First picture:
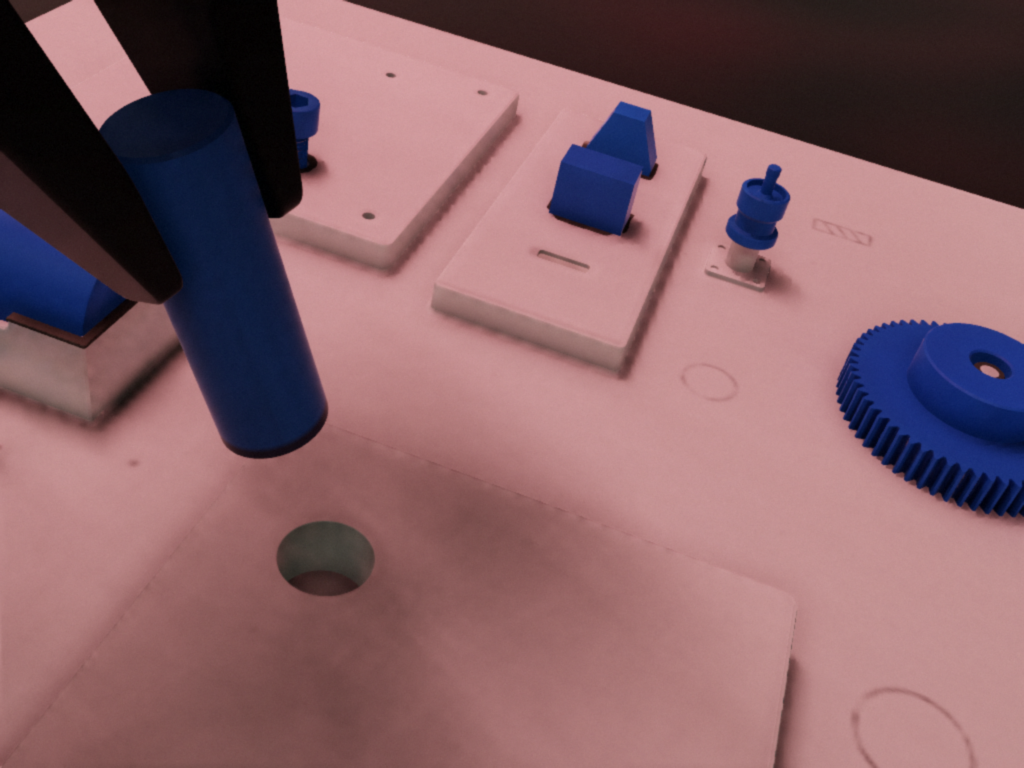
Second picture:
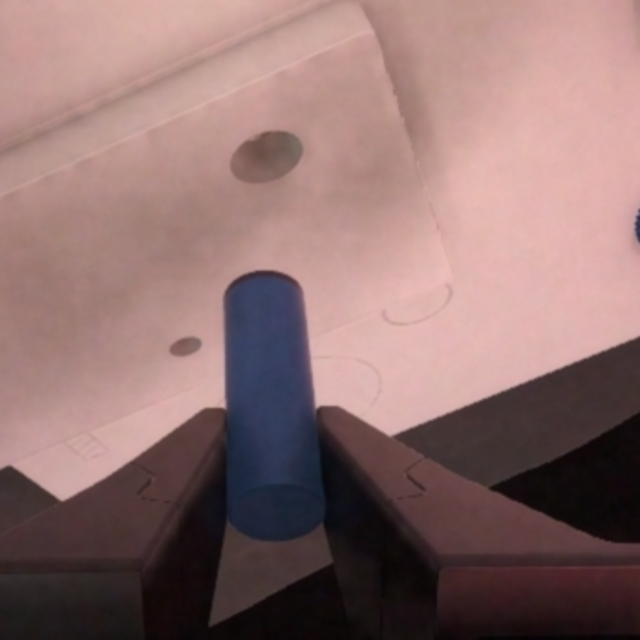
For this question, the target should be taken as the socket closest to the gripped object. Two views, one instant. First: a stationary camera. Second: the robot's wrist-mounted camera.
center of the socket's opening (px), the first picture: (326, 556)
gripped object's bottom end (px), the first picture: (274, 420)
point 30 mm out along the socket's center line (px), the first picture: (338, 431)
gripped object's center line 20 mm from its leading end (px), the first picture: (236, 316)
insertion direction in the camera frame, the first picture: [-0.17, 0.76, 0.63]
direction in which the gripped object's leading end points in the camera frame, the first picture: [0.10, 0.72, 0.69]
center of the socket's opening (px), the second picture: (267, 158)
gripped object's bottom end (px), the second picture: (263, 297)
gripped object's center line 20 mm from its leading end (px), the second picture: (268, 375)
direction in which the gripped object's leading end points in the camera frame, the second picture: [-0.01, -0.64, 0.77]
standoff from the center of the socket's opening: 38 mm
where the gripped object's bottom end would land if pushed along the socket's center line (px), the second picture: (217, 161)
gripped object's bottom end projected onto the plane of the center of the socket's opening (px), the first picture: (266, 585)

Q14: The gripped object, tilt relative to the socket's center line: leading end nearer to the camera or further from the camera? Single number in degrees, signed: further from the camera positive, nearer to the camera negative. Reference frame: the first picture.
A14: 3

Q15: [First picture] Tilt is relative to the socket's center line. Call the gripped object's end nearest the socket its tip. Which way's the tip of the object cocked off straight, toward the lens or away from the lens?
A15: Away

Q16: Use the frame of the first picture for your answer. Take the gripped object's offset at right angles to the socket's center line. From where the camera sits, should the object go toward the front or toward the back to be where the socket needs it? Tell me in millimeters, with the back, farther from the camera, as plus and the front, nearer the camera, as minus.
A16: +7 mm

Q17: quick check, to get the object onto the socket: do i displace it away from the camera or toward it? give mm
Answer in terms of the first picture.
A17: away from the camera, 7 mm

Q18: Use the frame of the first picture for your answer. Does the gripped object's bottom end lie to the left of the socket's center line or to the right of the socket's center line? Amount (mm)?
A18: 10 mm left

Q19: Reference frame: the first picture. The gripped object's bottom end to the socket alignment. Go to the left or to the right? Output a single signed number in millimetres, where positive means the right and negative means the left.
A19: 10

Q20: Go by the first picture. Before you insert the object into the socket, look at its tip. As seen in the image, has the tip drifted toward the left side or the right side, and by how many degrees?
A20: The right side, 16 degrees

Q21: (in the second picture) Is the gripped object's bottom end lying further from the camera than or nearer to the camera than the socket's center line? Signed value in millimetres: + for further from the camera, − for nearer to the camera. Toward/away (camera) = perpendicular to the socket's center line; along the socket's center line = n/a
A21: -5

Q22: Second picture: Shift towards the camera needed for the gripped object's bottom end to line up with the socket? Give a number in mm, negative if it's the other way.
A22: -5
